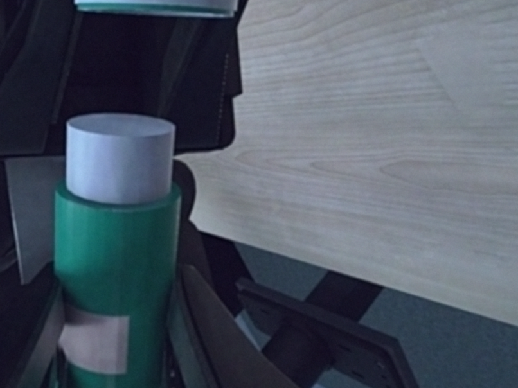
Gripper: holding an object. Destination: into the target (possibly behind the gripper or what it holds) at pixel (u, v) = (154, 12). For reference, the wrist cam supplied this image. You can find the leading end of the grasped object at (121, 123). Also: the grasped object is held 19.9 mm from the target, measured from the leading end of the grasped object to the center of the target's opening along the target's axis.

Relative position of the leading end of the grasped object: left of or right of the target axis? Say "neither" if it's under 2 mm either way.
Left

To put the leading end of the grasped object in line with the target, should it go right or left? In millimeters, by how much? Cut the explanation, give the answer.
Right, 5 mm

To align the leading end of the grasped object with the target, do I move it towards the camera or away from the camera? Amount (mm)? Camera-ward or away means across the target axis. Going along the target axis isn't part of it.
Can't tell exactly from this view: probably between 17 mm towards and 1 mm towards. I'd look again from closer, or from another side.

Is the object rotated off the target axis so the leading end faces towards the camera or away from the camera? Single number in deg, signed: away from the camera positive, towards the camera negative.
0
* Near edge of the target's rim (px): (157, 10)
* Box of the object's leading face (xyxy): [67, 114, 174, 136]
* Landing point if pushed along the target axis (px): (126, 12)
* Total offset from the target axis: 10 mm
